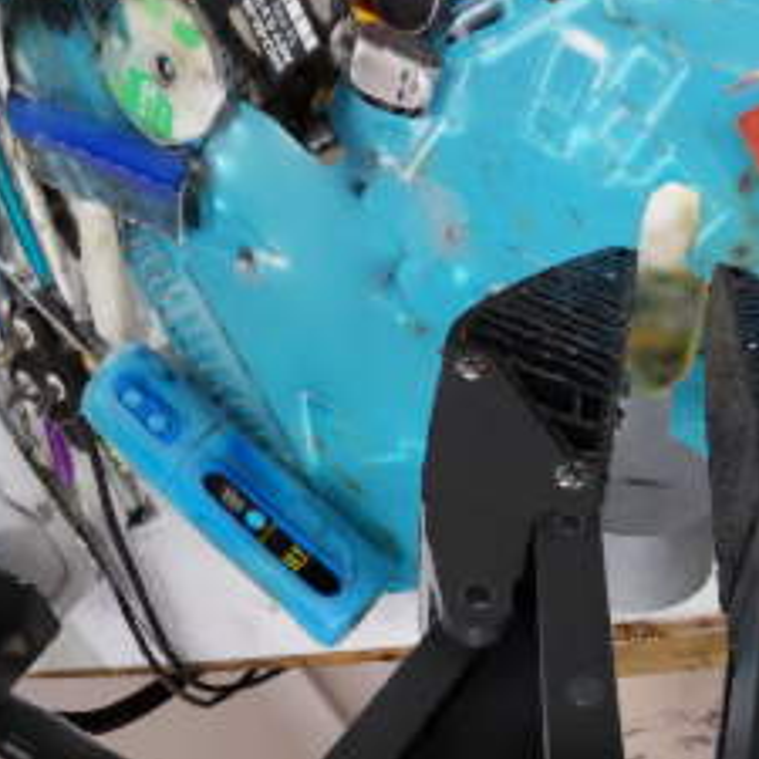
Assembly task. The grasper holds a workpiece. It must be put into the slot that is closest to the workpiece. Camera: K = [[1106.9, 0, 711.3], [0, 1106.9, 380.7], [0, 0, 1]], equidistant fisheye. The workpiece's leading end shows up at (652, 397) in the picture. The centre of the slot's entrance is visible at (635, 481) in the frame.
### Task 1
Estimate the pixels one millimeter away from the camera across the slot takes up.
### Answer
3.0

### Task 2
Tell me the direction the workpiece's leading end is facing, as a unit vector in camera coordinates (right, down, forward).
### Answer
[-0.09, 0.86, 0.50]

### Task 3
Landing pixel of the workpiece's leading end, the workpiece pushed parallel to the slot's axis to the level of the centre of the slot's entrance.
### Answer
(648, 472)

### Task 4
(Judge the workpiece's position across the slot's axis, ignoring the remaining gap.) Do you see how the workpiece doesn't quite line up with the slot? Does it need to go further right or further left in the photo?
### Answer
It needs to go further left.

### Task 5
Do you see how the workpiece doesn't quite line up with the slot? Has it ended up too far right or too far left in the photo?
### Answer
It's ended up too far right.

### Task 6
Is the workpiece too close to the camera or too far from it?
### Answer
Too far

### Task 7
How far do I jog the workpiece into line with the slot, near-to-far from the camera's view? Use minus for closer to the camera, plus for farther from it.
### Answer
-3.3 mm

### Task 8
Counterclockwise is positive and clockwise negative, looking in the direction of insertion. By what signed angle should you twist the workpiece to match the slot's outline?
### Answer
-7°

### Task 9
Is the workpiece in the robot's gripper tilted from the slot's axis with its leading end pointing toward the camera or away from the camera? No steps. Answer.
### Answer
Toward
